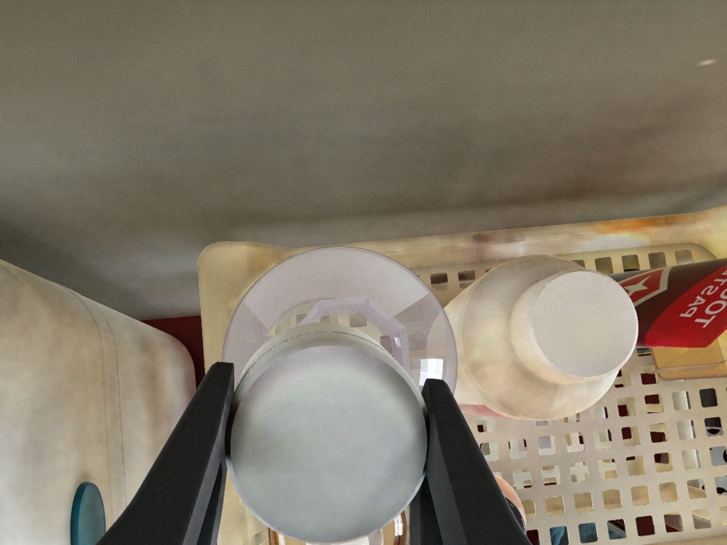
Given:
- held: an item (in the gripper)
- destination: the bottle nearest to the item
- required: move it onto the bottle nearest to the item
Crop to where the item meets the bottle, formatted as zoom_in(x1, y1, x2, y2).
zoom_in(140, 175, 510, 545)
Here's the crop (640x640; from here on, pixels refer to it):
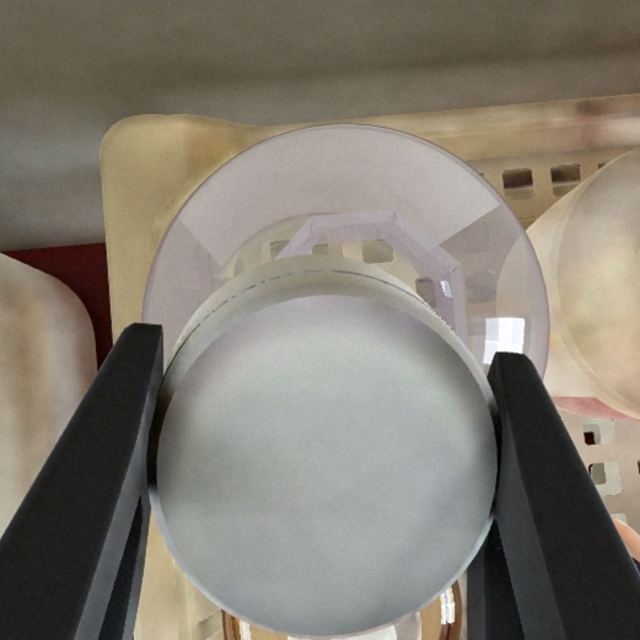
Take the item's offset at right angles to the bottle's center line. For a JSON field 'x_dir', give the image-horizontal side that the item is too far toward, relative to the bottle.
left
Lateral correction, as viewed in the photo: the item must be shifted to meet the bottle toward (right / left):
Right
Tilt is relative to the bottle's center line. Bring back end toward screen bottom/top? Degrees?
Toward screen top, 10°
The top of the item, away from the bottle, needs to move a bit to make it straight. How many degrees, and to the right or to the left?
2° to the left
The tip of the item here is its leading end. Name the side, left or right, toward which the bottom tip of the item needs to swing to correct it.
right
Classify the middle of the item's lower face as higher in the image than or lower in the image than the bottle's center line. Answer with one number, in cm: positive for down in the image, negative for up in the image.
1.1
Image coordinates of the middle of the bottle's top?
[363, 315]
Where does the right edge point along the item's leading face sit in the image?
[465, 405]
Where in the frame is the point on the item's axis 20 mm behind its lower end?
[323, 447]
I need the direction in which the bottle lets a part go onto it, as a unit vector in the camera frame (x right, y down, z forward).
[-0.06, 0.17, 0.98]
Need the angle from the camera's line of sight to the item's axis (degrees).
11°
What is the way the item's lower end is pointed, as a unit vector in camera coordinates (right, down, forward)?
[-0.10, 0.00, 1.00]
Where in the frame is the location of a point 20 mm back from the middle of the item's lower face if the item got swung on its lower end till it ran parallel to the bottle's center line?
[316, 409]
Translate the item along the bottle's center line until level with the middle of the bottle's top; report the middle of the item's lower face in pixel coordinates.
[313, 404]
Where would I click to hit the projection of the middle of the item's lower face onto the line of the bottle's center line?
[370, 306]
